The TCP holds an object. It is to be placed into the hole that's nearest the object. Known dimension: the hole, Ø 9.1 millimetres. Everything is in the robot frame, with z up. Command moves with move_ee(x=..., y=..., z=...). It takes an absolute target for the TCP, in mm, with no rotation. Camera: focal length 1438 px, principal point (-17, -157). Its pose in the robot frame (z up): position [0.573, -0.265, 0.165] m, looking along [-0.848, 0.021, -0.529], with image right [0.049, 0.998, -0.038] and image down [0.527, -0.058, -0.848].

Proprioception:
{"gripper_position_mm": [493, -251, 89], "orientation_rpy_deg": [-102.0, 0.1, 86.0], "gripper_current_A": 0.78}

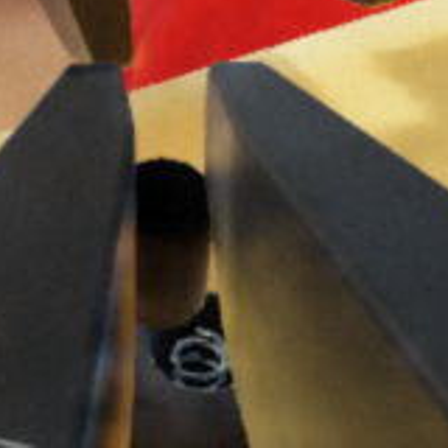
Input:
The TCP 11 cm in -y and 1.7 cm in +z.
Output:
move_ee(x=493, y=-361, z=106)
